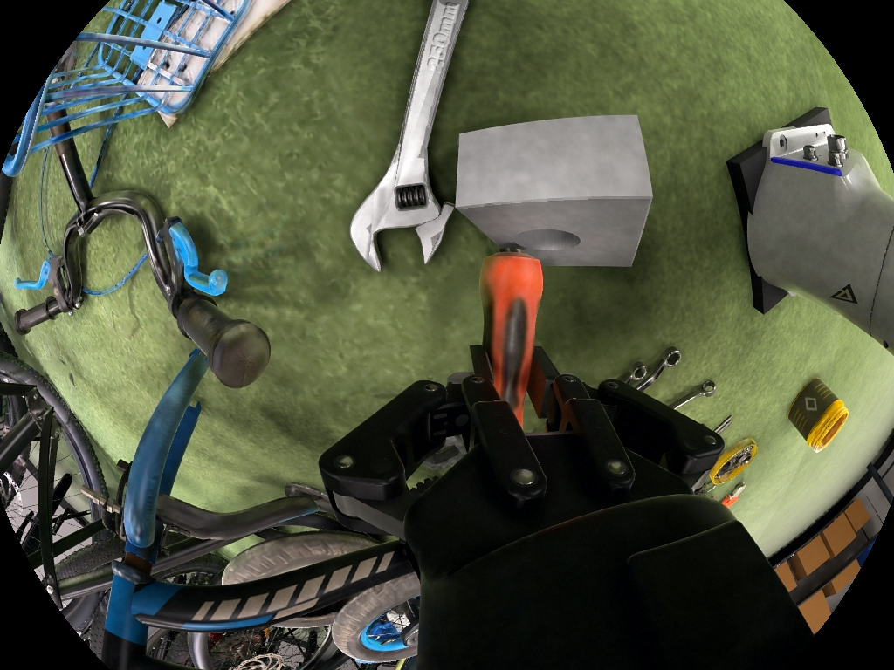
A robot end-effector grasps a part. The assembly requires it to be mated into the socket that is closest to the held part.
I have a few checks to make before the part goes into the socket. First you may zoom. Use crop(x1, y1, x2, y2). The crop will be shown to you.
crop(400, 180, 650, 430)
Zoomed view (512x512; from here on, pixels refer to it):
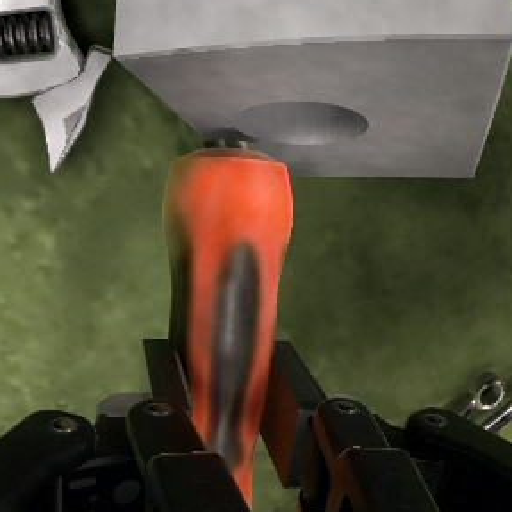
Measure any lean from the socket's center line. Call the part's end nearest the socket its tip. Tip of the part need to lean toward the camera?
No
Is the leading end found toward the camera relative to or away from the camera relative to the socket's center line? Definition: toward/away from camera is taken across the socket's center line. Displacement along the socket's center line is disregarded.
Away
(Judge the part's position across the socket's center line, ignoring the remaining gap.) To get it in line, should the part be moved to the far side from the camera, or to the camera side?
To the camera side, 3.6 mm.
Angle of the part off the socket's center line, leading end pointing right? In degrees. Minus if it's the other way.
0.4
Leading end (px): (229, 144)
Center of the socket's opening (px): (300, 124)
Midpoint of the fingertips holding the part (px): (213, 373)
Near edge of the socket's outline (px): (304, 101)
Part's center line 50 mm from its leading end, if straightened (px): (220, 347)
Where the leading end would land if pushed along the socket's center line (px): (229, 127)
